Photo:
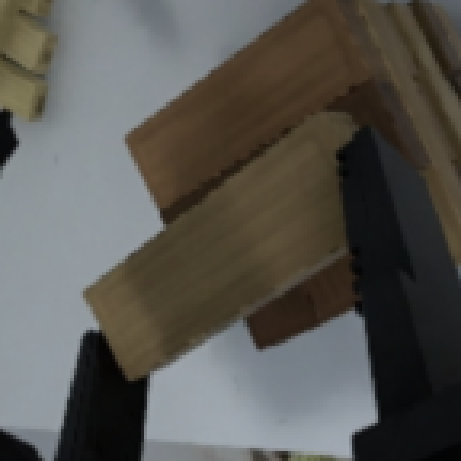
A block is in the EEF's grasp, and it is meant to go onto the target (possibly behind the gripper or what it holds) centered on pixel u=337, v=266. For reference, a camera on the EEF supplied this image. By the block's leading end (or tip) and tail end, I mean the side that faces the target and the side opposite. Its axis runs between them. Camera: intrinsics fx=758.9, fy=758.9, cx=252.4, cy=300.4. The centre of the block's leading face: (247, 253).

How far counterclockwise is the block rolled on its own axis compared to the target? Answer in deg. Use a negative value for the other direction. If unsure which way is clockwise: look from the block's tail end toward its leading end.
6
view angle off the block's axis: 31°
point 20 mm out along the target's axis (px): (302, 282)
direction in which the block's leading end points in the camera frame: [0.50, -0.17, 0.85]
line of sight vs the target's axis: 26°
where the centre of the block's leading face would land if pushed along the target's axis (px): (327, 226)
